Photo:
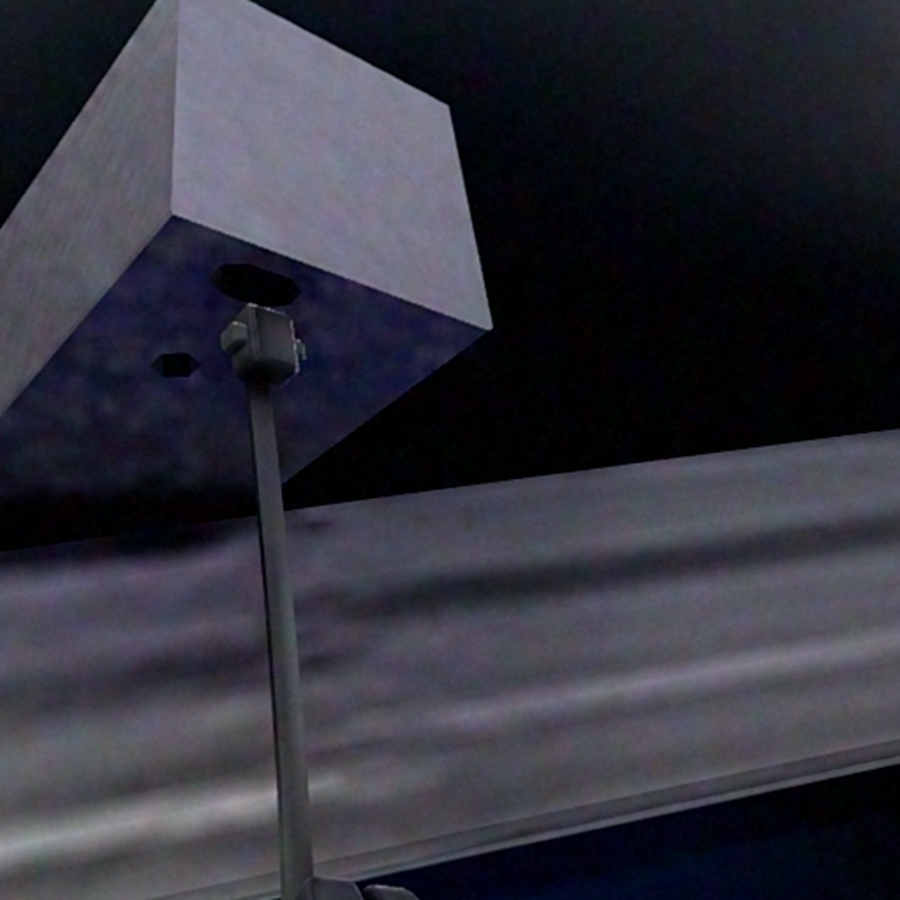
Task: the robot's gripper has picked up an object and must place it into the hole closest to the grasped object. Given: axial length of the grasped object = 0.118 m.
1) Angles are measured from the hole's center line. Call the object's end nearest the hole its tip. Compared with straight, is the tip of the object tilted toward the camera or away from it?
The tip is tilted 4° away from the camera.
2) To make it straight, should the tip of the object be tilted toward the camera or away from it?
The tip should be tilted 4° toward the camera.
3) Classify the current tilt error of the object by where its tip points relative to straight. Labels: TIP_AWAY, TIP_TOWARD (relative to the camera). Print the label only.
TIP_AWAY
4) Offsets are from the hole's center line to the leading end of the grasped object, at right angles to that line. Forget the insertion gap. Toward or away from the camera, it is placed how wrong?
Too much toward the camera
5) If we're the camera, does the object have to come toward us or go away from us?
away from us
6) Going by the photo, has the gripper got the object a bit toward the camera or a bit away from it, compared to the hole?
A bit toward the camera, 1.4 mm.
